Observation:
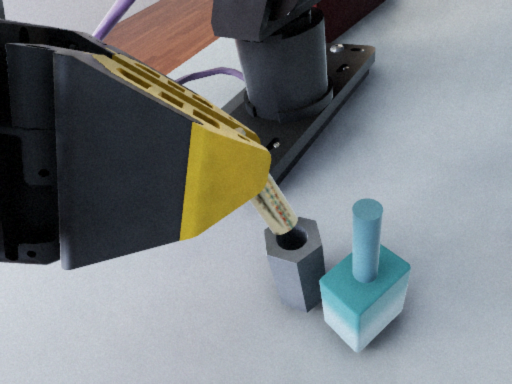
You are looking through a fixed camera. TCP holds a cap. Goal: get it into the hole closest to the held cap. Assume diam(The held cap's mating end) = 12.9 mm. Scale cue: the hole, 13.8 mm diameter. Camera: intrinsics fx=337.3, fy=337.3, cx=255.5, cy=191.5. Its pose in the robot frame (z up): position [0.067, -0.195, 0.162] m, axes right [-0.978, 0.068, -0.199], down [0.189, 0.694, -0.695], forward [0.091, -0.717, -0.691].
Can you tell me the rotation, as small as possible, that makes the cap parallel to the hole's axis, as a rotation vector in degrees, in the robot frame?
[-15, -20, 0]
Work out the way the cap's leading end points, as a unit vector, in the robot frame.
[-0.33, 0.25, -0.91]
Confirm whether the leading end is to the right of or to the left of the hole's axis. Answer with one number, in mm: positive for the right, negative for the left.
-1.8
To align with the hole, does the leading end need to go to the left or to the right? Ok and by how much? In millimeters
right, 1.8 mm
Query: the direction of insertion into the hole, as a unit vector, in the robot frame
[0.00, 0.00, -1.00]
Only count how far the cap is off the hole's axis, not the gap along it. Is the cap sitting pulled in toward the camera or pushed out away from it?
Pushed out away from the camera, 2.8 mm.
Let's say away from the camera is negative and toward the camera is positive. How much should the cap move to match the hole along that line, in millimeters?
+2.8 mm
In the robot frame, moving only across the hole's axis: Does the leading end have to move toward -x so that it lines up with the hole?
yes
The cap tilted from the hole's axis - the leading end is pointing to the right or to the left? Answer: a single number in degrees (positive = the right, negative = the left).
+19
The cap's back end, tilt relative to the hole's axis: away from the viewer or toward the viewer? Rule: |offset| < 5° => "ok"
away
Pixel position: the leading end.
(284, 224)
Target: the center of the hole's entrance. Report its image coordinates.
(291, 237)
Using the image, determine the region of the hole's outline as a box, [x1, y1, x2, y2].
[275, 224, 307, 250]
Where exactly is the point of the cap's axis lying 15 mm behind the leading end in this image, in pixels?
(266, 198)
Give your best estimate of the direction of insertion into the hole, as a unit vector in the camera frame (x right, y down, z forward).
[0.20, 0.69, 0.69]
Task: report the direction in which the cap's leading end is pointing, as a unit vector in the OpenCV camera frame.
[0.52, 0.74, 0.42]
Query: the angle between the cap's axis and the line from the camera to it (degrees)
58°
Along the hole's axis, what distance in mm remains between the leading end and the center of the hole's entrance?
6.1 mm
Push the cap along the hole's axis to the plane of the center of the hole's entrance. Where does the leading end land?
(286, 232)
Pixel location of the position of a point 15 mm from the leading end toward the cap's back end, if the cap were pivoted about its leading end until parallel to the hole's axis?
(279, 200)
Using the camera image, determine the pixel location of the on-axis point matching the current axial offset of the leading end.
(289, 228)
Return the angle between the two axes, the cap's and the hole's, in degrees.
24°
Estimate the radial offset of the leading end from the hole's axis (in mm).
3.3 mm
